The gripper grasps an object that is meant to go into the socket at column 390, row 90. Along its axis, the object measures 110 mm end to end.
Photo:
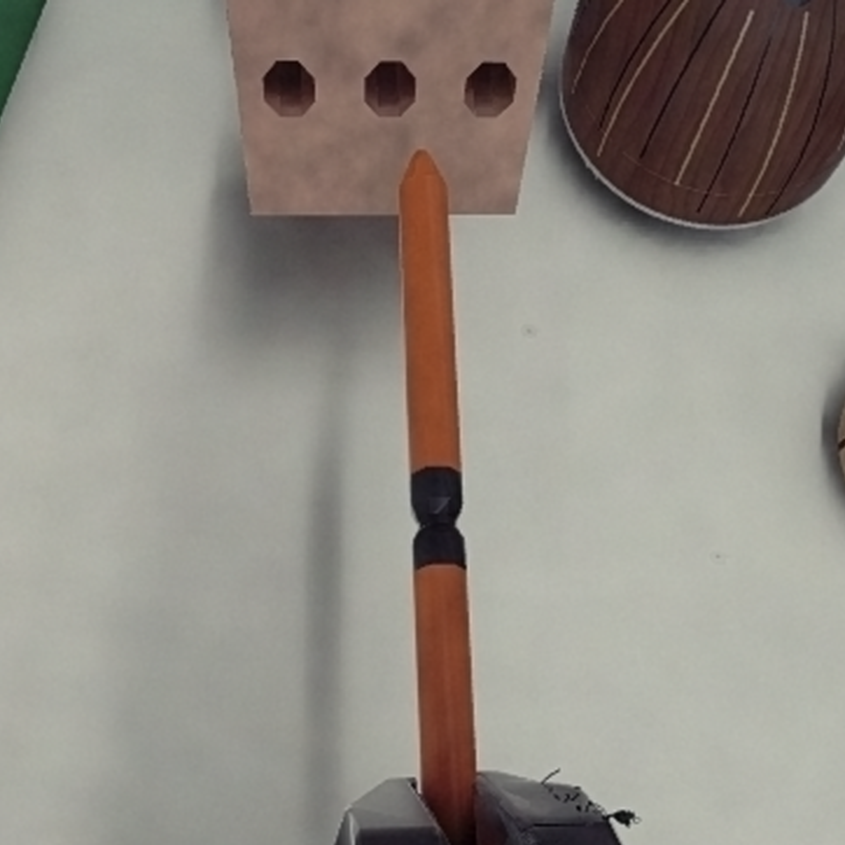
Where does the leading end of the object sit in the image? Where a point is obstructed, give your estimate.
(421, 157)
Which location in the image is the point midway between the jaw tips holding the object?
(445, 790)
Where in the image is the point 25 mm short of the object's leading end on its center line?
(428, 316)
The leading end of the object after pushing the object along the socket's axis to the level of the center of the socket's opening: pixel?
(411, 50)
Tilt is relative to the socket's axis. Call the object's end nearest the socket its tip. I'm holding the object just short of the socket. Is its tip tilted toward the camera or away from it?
Toward the camera.
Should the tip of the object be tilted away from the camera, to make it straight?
Yes
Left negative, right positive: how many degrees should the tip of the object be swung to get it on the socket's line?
-1.8°
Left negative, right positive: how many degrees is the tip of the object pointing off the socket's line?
1.8°
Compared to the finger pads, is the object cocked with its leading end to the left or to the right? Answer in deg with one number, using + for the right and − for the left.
-0.1
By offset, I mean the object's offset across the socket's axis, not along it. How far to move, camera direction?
5.0 mm away from the camera.
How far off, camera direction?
5.0 mm too close to the camera.
